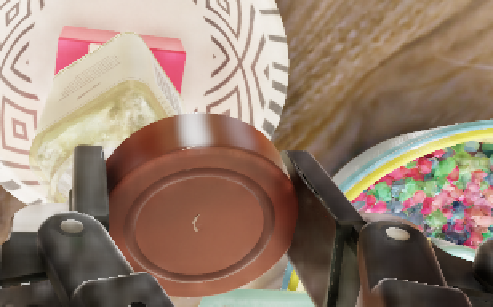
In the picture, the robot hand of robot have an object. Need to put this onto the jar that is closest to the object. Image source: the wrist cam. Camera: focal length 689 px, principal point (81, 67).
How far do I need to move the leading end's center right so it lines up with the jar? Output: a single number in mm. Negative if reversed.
-18.7
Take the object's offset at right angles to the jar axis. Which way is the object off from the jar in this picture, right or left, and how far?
Right, 18.7 mm
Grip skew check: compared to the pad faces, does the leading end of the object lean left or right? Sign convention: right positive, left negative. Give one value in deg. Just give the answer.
0
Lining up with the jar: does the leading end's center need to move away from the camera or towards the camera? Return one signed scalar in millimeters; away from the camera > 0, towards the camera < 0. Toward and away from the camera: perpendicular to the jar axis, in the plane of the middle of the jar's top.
12.0
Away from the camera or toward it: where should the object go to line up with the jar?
Away from it
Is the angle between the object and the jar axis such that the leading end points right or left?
Left
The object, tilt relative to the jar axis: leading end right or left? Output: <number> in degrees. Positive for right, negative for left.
-2
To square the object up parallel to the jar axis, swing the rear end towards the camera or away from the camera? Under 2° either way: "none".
Towards
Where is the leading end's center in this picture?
(190, 191)
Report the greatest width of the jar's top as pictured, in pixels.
142
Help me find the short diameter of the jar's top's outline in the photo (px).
129
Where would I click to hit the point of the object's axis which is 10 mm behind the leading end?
(197, 220)
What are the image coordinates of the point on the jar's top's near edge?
(109, 140)
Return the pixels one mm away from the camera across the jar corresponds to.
3.4
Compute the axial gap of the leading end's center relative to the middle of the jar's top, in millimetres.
19.5
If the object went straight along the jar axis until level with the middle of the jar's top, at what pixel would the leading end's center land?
(183, 159)
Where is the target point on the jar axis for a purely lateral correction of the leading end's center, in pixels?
(117, 243)
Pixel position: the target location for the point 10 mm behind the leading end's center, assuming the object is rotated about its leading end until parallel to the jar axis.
(195, 210)
